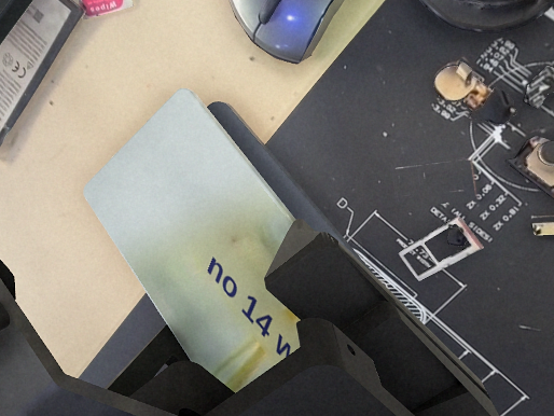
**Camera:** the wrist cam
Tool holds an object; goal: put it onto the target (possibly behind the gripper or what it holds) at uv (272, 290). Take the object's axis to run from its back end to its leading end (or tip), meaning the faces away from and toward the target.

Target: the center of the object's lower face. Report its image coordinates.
[244, 288]

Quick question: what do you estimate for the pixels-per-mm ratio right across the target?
2.2

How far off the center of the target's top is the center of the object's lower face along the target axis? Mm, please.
17 mm

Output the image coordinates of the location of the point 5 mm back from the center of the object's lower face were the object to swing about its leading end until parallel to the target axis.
[240, 292]

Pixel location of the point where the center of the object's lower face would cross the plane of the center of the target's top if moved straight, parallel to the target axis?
[255, 276]

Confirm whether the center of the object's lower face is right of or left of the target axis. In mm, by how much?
left, 8 mm

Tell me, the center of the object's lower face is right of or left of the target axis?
left

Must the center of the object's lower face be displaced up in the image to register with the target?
no

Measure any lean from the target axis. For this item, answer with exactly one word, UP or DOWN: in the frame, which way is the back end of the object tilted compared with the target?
UP

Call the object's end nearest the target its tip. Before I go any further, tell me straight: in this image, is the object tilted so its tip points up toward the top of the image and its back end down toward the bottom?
No

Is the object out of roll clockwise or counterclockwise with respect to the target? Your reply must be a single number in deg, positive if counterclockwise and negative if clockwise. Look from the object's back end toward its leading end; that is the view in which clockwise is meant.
0
